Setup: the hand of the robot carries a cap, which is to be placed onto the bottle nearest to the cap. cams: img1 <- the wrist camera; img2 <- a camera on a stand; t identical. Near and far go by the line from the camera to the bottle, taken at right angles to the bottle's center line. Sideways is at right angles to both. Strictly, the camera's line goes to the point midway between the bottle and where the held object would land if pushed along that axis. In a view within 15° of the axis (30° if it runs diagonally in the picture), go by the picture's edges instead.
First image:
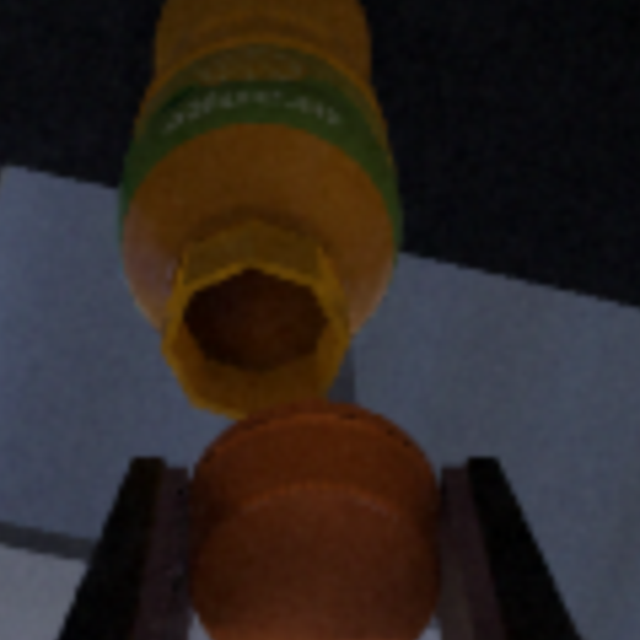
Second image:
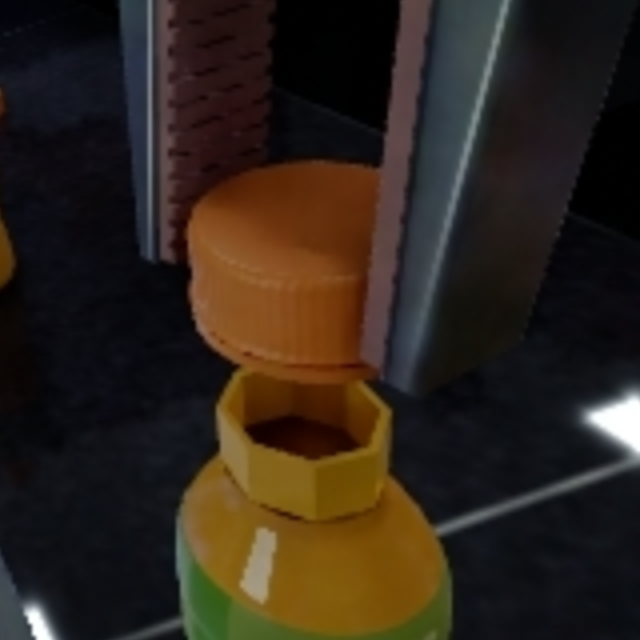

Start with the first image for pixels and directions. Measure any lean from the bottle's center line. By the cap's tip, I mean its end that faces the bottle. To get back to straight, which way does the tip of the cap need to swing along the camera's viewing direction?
Away from the camera
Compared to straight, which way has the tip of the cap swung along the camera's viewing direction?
Toward the camera
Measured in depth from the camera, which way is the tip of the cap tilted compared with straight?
Toward the camera
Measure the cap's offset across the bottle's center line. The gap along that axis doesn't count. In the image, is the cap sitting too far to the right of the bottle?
Yes
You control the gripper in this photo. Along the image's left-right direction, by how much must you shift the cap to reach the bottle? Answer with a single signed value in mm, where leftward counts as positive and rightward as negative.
+7.5 mm
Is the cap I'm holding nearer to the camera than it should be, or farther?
It's farther than it should be.
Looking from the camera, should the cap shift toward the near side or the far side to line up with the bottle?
Near side
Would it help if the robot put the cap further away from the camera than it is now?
No
